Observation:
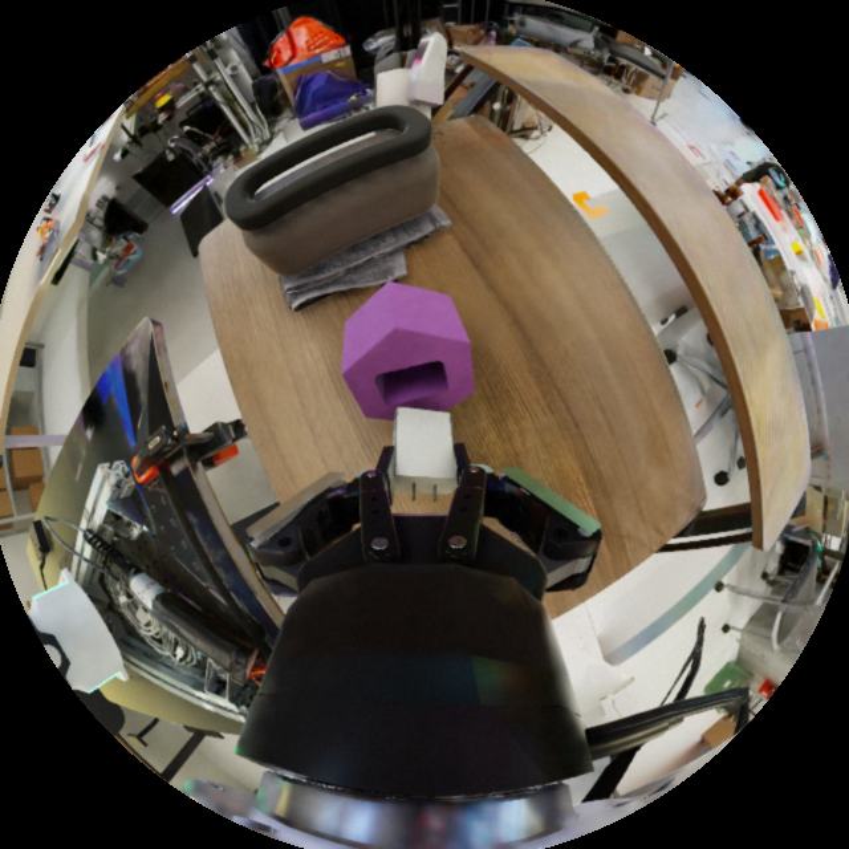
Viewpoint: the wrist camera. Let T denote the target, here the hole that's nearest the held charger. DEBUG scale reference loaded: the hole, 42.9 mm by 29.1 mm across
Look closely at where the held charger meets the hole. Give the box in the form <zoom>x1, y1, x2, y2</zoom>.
<zoom>310, 320, 510, 520</zoom>
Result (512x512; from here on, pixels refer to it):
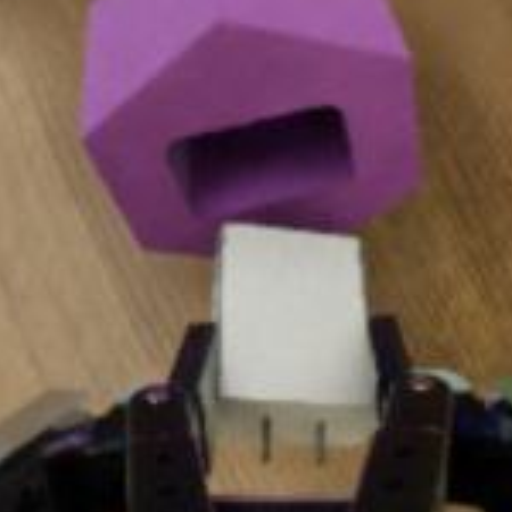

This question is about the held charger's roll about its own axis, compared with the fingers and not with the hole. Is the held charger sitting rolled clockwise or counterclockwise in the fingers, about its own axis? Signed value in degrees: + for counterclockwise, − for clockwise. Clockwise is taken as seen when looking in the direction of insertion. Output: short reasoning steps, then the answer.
Across its leading end, its midline runs from [216, 250] to [360, 261]
Square in the fingers, that would run from [217, 259] to [361, 253]
So it's rolled about 11° clockwise
Answer: -11

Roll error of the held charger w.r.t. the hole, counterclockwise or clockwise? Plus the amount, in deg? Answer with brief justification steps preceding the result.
Across its leading end, its midline runs from [216, 250] to [360, 261]
Matched to the hole, that would run from [219, 264] to [361, 247]
So it's rolled about 19° clockwise
Answer: 19 deg clockwise

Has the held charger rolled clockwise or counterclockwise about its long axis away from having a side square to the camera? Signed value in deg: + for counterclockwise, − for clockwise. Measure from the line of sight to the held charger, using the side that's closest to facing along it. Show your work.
Across its leading end, its midline runs from [216, 250] to [360, 261]
Square to the camera, that would run from [216, 257] to [361, 255]
So it's rolled about 9° clockwise
Answer: -9

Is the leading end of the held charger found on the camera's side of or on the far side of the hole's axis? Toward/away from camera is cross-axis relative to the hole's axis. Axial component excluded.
Far side

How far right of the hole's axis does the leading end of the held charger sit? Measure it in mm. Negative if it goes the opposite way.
2.1

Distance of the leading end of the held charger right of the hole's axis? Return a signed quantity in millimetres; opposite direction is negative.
2.1
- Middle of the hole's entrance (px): [263, 163]
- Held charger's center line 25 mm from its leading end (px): [290, 337]
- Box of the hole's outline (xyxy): [159, 99, 358, 221]
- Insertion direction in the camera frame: [-0.15, -0.79, 0.59]
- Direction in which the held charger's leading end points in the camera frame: [-0.01, -0.80, 0.59]
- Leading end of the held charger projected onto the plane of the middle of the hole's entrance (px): [285, 235]
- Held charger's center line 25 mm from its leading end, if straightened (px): [304, 336]
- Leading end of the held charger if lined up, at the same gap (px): [267, 185]
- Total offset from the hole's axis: 28.7 mm
